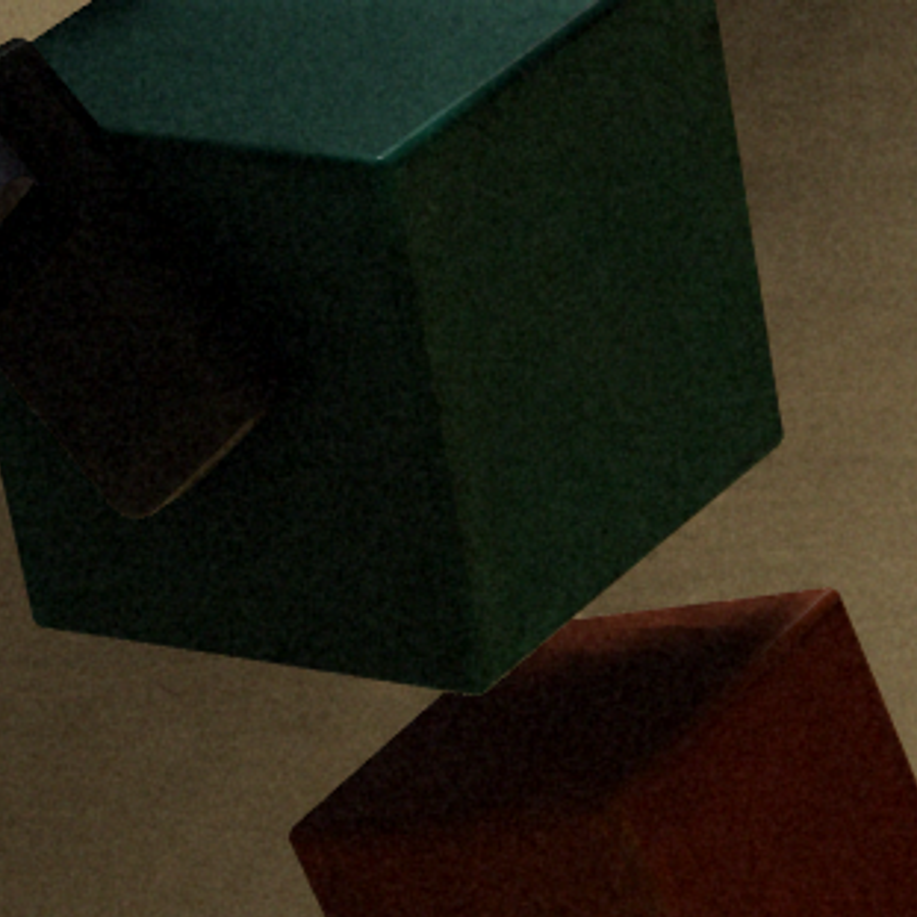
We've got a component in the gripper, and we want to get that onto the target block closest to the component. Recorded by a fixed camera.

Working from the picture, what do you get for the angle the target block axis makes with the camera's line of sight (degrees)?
71.0°
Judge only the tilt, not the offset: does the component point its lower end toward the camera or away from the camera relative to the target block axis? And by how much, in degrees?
away, 8.6°
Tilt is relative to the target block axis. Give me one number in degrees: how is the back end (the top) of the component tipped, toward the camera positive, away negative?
+8.6°
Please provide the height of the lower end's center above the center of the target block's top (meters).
0.0188 m
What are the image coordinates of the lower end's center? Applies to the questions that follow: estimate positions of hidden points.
(413, 537)
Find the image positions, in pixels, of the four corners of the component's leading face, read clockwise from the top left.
(29, 631), (351, 385), (791, 444), (481, 704)
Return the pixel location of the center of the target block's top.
(560, 706)
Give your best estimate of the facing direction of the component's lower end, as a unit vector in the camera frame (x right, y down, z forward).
[0.15, 0.86, 0.49]
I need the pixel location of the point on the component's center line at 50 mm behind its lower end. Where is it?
(310, 21)
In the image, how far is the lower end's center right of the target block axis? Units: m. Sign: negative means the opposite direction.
-0.0060
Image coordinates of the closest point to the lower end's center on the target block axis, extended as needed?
(479, 523)
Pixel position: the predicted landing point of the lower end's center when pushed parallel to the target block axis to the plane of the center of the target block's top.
(493, 719)
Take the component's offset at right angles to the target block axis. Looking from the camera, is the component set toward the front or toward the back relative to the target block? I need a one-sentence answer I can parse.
It is set toward the back.
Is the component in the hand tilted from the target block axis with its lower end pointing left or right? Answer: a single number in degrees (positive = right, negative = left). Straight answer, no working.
-11.4
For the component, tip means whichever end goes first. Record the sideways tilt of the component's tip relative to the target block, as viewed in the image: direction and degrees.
Left, 11.4°
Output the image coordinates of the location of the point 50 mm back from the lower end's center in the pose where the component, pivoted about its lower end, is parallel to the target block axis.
(190, 33)
